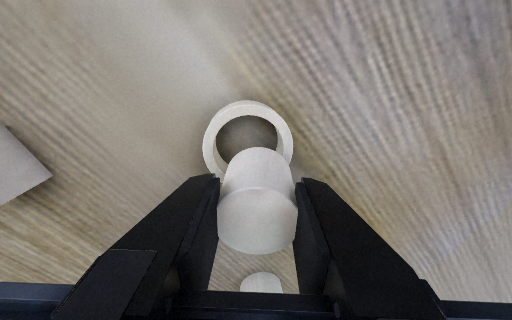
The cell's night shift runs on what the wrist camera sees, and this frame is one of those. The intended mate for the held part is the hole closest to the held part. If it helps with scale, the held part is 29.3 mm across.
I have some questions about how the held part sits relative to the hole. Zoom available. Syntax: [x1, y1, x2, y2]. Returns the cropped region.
[190, 70, 350, 230]
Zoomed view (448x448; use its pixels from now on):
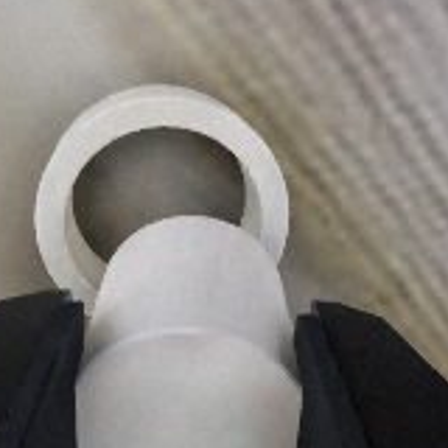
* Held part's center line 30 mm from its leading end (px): (186, 428)
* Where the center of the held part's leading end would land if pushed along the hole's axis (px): (188, 285)

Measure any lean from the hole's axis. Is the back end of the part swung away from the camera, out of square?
Yes

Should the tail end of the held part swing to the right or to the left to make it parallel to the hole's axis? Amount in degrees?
Right, 8°

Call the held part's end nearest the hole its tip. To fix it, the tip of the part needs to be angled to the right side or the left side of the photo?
It needs to be angled to the left side.

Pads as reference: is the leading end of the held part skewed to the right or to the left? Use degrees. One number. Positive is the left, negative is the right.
0
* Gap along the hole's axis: 4.8 mm
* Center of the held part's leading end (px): (191, 297)
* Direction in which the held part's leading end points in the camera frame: [0.03, -0.45, 0.89]
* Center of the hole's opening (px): (165, 227)

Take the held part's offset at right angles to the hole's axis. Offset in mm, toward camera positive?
-11.2 mm
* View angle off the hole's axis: 20°
